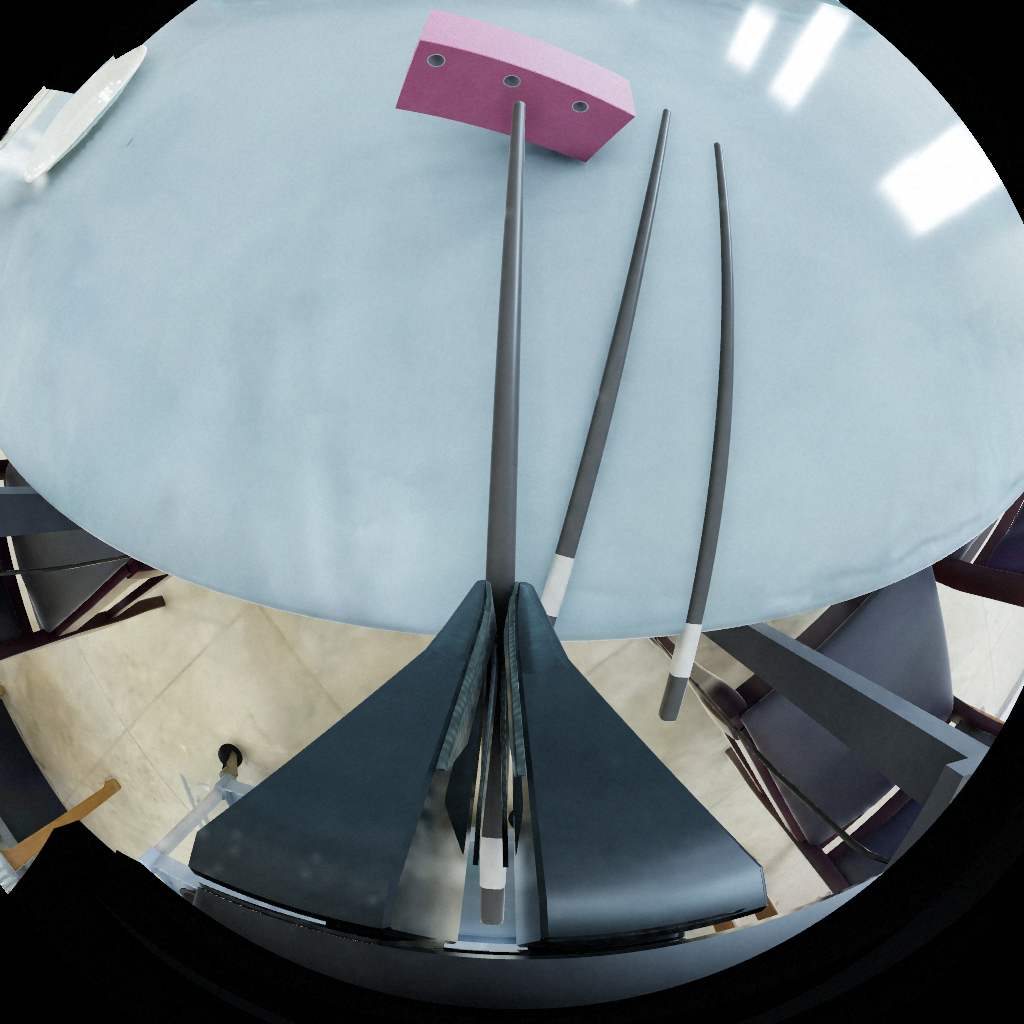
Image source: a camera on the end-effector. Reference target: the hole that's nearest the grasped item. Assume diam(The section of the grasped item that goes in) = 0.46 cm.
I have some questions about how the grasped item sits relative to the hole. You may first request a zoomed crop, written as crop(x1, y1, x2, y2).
crop(450, 50, 570, 170)
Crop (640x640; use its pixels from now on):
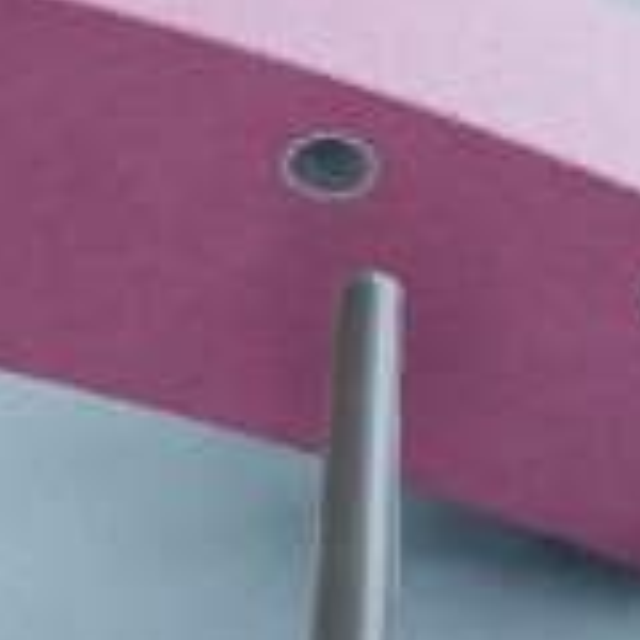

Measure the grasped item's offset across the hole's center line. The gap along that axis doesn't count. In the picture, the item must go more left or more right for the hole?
More left

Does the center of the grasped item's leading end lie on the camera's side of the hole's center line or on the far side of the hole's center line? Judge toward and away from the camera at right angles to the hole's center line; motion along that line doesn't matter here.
far side

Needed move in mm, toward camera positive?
2.6 mm

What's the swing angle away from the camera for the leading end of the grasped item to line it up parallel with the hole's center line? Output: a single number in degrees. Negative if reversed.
-4

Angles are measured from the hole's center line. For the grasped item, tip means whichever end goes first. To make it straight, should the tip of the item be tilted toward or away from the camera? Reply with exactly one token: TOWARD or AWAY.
TOWARD

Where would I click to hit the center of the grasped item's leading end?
(368, 287)

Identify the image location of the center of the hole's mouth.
(330, 166)

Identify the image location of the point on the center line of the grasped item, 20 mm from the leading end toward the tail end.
(361, 449)

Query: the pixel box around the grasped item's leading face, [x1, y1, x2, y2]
[335, 263, 402, 310]

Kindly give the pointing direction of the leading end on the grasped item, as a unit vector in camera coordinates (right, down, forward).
[0.03, -1.00, 0.03]

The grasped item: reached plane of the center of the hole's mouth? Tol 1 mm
no

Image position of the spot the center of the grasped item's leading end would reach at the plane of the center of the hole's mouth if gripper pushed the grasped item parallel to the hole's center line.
(372, 195)

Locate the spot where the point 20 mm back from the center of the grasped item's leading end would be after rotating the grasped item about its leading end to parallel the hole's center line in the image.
(360, 465)

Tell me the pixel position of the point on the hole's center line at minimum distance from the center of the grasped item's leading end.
(324, 258)
